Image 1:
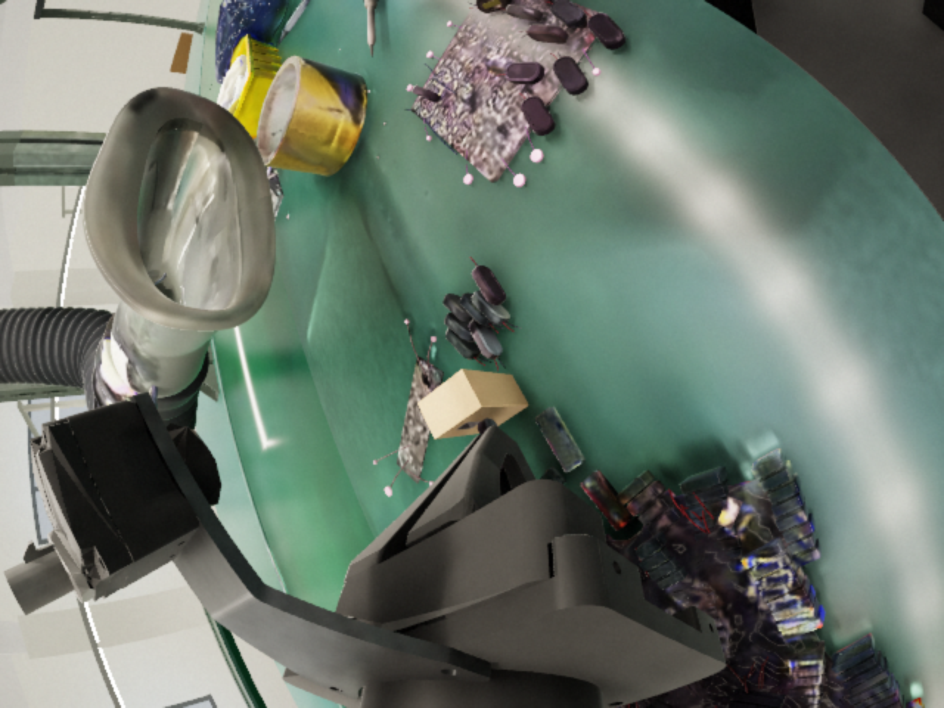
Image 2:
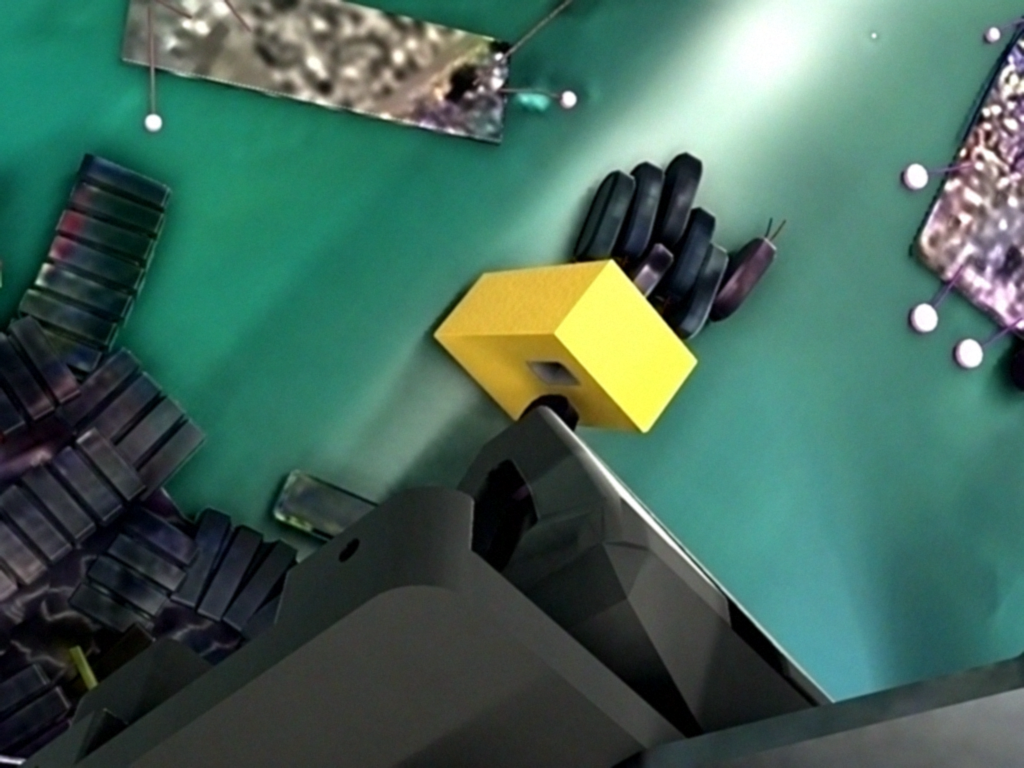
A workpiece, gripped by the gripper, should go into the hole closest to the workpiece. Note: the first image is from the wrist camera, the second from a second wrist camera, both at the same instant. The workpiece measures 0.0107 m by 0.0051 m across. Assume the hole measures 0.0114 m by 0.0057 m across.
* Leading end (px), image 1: (484, 420)
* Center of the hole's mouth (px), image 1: (469, 425)
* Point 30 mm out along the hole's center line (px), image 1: (503, 491)
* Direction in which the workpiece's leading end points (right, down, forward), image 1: [-0.44, -0.79, 0.43]
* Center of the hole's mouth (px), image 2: (552, 373)
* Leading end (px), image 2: (562, 400)
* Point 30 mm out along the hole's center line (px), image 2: (449, 507)
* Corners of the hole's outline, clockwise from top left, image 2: (525, 361), (560, 362), (581, 385), (545, 383)
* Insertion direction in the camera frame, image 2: [0.58, -0.74, 0.33]
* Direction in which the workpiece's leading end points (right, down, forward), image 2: [0.53, -0.77, 0.37]
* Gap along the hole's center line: 1.1 mm
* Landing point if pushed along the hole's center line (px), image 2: (566, 395)
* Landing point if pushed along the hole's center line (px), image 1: (482, 417)
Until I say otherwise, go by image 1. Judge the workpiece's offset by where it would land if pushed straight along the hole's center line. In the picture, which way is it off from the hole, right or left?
right
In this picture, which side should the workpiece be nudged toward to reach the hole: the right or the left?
It should be nudged toward the left.
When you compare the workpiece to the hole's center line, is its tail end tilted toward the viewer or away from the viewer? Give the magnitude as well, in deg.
4 deg toward
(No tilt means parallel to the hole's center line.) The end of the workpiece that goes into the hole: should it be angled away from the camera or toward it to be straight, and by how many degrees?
Toward the camera, 4°
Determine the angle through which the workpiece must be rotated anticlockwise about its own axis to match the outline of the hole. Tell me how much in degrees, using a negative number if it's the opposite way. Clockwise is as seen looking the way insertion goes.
7
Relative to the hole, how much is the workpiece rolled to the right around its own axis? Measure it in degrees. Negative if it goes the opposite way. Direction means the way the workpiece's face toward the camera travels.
7
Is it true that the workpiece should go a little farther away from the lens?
Yes
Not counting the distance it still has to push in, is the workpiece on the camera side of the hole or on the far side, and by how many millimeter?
On the camera side, 0.8 mm.
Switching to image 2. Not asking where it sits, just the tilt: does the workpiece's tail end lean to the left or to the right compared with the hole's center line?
Right
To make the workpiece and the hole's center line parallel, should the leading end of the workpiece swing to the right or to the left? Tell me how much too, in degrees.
3 deg right
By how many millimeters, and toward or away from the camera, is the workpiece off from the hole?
4.8 mm away from the camera.
